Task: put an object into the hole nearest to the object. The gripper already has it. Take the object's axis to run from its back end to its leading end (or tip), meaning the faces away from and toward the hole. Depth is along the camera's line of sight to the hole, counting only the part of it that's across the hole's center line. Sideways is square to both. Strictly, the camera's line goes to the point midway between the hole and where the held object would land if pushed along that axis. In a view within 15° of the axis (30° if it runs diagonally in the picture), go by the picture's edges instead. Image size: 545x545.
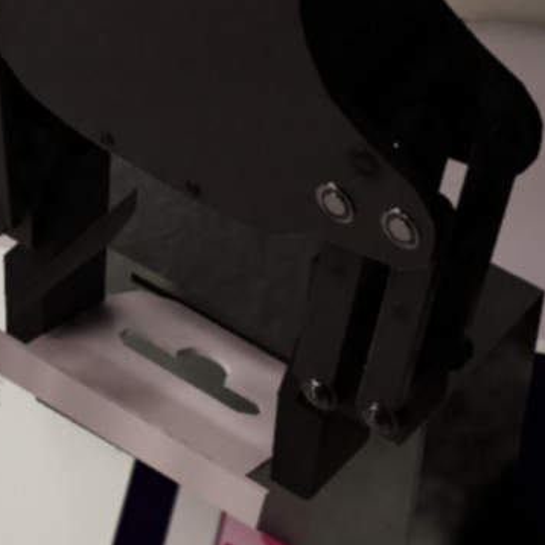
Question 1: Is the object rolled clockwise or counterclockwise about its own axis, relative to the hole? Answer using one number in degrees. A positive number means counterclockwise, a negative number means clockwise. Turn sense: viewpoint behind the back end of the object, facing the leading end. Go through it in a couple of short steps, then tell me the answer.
Across its leading end, its midline runs from (158, 294) to (324, 390)
Matched to the hole, that would run from (157, 295) to (324, 389)
So it's rolled about 1° clockwise
So: -1
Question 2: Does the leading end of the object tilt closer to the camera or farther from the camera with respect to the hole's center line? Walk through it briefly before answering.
If it were straight, the object would be seen about 55° from end-on
It's seen about 41° from end-on
Its back end leans 55 - 41 = 14° closer to the camera, so its leading end points farther from the camera
So: farther
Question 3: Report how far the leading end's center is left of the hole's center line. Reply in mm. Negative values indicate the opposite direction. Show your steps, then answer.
Leading end at (239, 342), hole at (238, 335)
Gap along the axis ≈ 0.6 mm
Pushed straight in, it lands at (242, 339)
Its miss has a component of 5.5 px right
Scale that way ≈ 6.58 px/mm
Offset = 5.5 / 6.58 = 0.8 mm
So: -0.8
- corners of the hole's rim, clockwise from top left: (131, 272), (349, 392), (348, 401), (131, 280)
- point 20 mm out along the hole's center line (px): (160, 413)
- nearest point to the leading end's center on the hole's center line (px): (236, 338)
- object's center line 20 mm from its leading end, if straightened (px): (162, 420)
